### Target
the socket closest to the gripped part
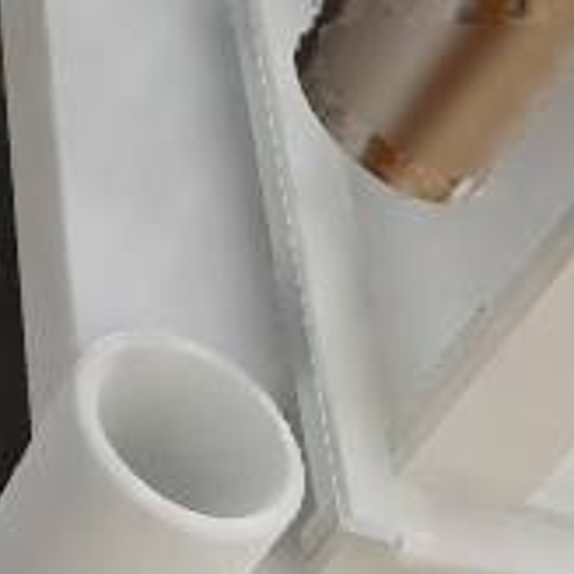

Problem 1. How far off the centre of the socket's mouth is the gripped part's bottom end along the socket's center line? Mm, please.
28.0 mm

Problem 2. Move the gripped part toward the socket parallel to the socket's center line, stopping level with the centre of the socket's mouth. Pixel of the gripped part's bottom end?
(213, 379)

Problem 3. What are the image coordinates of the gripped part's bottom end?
(394, 110)

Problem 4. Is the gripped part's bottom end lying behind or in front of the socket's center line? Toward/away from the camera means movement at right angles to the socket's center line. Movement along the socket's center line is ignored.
behind

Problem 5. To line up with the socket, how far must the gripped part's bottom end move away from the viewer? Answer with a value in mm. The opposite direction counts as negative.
-6.4

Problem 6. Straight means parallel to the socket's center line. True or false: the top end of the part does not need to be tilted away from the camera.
False
